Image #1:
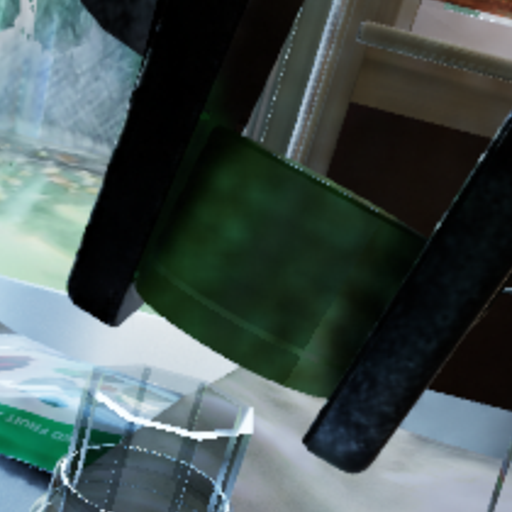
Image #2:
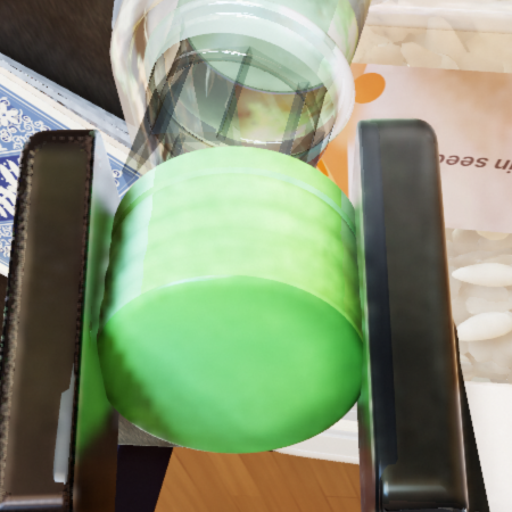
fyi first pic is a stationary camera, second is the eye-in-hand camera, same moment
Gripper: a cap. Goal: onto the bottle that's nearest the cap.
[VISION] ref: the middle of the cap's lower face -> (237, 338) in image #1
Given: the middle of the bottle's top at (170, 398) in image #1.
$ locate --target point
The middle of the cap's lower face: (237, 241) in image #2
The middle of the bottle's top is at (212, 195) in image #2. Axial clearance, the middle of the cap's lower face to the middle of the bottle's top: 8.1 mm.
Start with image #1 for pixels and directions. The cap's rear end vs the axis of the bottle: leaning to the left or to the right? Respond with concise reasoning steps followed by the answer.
Leading end at (237, 338)
10 mm back along its center line: (284, 253)
If it were straight, that would be at (265, 246)
The difference has a component of 20.6 px to the right
At about 9.57 px/mm, that's 20.6 / 9.57 = 2.2 mm
Its rear end leans asin(2.2 / 10) = 13° that way, so its leading end points to the left
=> Right
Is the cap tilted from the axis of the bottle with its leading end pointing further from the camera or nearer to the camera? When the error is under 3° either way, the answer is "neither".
Nearer
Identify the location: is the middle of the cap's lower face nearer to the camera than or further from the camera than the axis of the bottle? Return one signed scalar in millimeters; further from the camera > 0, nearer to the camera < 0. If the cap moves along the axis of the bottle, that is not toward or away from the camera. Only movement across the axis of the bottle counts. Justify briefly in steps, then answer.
Image #1: leading end at (237, 338), bottle at (170, 398)
Image #2: leading end at (237, 241), bottle at (212, 195)
Let g be the gap along the axis, d the offset away from image #1's camera, and s the offset to the right in image #1
s ≈ 5.2 mm
In image #1 it looks 8.2 mm out along the axis: 0.94 g + 0.34 d - 0.01 s = 8.2
In image #2 it looks 3.7 mm out along the axis: 0.77 g - 0.57 d - 0.28 s = 3.7
Solving: g = 8.1 mm, d = 1.9 mm
=> 1.9
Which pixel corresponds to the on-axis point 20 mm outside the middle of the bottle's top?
(221, 217)
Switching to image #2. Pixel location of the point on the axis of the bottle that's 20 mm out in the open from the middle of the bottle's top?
(164, 343)
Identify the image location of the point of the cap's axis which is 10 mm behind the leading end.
(234, 312)
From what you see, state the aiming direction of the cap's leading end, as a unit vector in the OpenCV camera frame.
[0.00, -0.67, 0.74]
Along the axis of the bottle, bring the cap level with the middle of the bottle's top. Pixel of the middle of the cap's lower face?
(254, 184)
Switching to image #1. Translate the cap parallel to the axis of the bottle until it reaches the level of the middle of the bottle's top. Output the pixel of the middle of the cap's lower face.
(216, 406)
